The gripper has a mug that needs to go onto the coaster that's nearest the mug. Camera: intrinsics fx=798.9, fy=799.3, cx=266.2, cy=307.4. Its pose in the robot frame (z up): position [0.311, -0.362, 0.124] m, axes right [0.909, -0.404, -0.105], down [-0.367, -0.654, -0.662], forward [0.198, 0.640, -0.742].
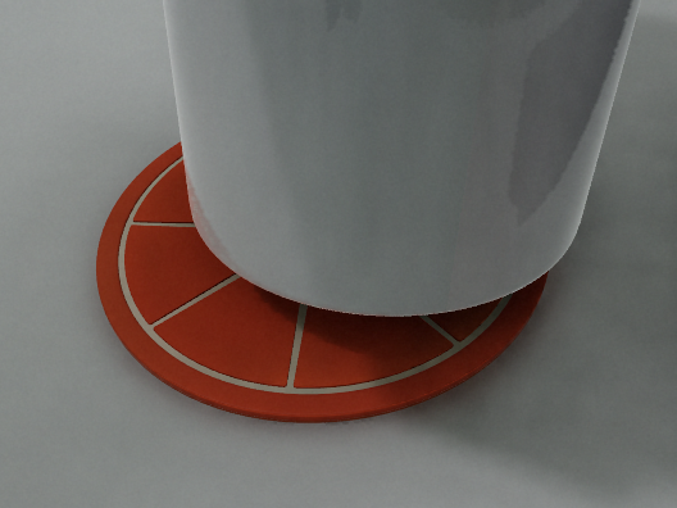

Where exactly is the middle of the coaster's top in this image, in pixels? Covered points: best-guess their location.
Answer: x=316, y=228
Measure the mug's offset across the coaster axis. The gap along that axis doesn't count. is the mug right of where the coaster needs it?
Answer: yes
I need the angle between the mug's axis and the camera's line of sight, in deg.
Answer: 58
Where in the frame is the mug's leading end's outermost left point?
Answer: x=194, y=199
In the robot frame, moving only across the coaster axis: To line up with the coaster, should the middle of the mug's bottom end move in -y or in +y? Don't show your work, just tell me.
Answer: +y
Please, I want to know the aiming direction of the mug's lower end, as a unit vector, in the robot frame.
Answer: [-0.12, -0.10, -0.99]
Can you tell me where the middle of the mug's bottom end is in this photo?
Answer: x=379, y=199
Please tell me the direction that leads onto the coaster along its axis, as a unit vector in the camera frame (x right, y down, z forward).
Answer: [0.11, 0.66, 0.74]
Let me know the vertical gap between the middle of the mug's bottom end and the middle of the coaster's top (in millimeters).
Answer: 10
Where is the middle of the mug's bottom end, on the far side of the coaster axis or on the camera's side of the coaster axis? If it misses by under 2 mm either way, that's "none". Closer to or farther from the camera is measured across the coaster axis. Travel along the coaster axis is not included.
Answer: camera's side
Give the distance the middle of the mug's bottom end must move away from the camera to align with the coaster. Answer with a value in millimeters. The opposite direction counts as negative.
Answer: 3
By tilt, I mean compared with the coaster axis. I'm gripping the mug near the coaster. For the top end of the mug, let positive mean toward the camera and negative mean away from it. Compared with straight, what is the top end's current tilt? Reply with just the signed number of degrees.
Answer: -8
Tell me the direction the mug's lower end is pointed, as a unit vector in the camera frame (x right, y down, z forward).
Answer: [0.04, 0.76, 0.64]
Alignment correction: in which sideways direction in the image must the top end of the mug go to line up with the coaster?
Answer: Left
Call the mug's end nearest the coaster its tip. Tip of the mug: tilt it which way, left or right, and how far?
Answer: 4° to the right
